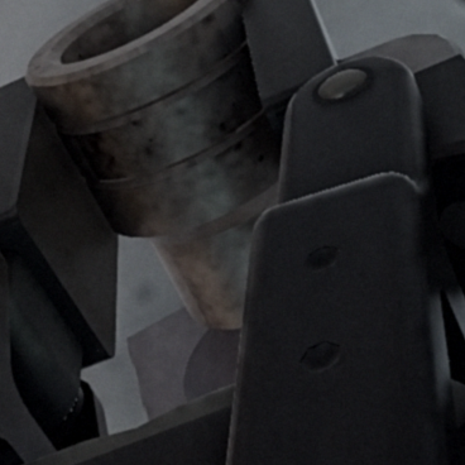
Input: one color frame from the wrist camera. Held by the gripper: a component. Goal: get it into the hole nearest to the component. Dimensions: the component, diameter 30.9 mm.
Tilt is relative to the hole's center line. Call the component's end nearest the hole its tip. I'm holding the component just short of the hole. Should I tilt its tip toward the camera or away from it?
Away from the camera.

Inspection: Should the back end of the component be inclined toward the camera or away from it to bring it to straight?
The back end should be inclined 4° toward the camera.

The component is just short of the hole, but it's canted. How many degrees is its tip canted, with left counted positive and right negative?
+2°
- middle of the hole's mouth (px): x=279, y=348
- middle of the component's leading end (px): x=263, y=279
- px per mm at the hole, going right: 6.8
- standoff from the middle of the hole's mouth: 11.9 mm
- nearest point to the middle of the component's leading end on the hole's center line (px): x=246, y=289
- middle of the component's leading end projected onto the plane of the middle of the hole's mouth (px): x=296, y=338
